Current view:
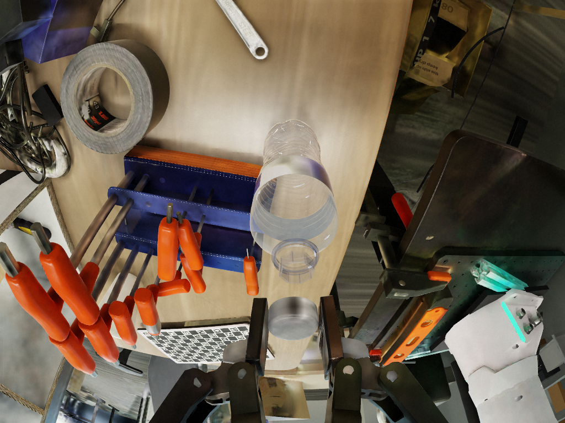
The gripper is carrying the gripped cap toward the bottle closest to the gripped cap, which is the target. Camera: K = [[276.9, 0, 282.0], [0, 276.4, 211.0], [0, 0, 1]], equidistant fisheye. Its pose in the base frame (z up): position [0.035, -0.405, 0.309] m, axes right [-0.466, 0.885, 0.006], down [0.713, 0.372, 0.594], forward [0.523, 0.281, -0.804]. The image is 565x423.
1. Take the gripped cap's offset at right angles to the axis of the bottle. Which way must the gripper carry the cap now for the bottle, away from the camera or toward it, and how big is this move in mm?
Toward the camera, 2.0 mm.
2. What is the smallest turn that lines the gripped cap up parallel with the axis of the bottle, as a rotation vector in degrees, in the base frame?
[-1, 1, 0]
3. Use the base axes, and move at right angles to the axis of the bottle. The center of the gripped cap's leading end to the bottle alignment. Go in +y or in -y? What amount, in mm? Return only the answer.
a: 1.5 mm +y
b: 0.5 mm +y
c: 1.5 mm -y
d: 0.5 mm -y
a
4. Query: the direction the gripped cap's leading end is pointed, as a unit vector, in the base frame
[0.01, 0.02, -1.00]
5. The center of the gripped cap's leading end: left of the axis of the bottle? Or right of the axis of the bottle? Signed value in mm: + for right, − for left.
-3.0
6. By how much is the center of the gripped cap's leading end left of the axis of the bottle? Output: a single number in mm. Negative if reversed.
3.0
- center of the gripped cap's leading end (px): x=293, y=311
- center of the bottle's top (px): x=296, y=272
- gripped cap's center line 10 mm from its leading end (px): x=293, y=326
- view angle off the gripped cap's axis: 56°
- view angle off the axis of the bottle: 49°
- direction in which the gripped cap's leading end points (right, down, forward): [0.01, -0.58, 0.82]
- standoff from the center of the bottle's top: 25.9 mm
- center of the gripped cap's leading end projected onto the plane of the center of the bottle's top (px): x=291, y=275
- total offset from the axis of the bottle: 3.6 mm
